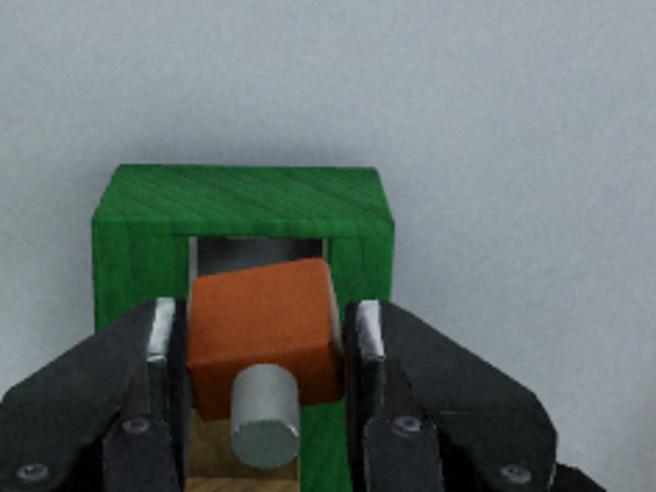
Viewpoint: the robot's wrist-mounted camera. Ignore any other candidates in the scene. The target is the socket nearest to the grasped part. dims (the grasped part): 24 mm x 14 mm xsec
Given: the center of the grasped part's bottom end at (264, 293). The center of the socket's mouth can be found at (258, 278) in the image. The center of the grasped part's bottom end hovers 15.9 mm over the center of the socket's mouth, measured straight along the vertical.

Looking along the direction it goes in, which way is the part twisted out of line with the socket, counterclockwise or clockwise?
It's twisted 12.4° counterclockwise out of line.
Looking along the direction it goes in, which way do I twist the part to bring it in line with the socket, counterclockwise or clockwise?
Twist it 12.4° clockwise.
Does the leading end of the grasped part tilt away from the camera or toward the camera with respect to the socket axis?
toward
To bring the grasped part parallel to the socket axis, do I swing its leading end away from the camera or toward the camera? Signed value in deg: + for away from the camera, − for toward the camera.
12.8
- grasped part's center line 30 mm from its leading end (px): (265, 415)
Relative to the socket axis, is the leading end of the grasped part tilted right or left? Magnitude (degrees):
left, 1.3°
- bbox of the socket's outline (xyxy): [187, 236, 329, 319]
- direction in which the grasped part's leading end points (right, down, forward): [0.00, -0.50, 0.87]
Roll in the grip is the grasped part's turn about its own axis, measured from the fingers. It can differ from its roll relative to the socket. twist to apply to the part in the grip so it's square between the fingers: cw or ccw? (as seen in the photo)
cw
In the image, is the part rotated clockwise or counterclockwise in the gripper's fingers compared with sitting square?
counterclockwise
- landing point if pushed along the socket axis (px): (265, 259)
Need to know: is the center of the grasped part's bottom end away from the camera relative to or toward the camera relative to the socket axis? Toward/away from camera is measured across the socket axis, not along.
toward
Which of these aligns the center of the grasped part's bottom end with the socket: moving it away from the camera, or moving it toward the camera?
away
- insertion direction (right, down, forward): [0.02, -0.30, 0.95]
